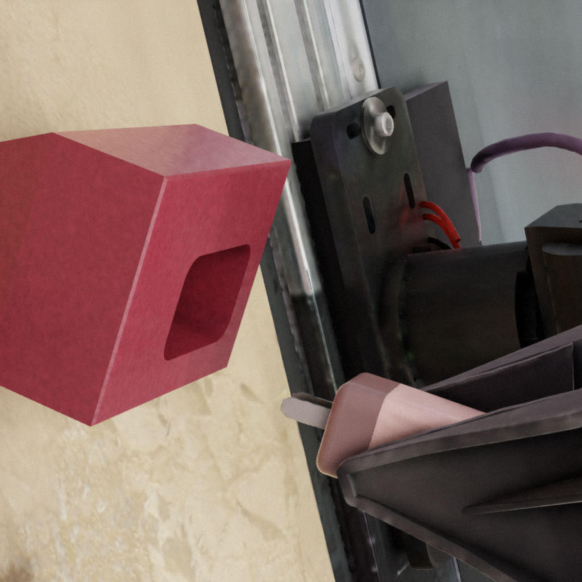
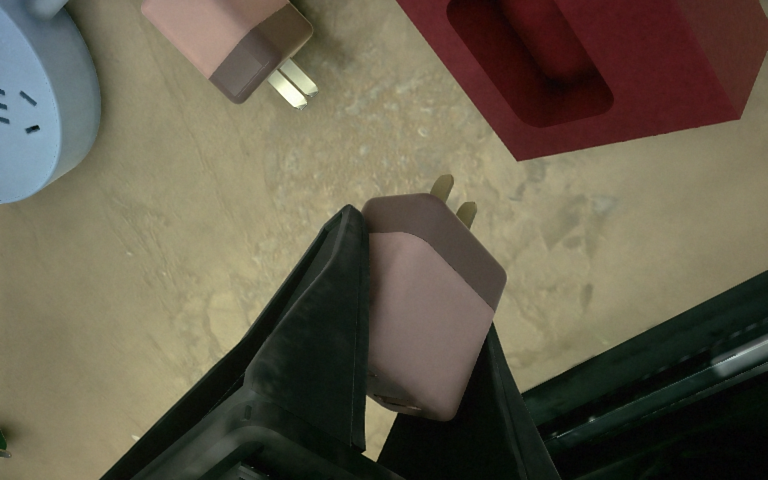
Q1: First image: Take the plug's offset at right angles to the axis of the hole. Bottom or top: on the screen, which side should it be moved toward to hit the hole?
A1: top
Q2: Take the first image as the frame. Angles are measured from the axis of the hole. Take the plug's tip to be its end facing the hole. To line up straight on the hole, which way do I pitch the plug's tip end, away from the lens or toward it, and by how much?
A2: Away from the lens, 6°
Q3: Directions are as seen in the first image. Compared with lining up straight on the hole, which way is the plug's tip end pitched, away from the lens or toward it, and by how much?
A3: Toward the lens, 6°
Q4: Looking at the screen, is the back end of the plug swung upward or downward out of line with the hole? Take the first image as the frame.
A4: upward
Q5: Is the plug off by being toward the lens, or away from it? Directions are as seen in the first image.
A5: Away from the lens, 25.9 mm.
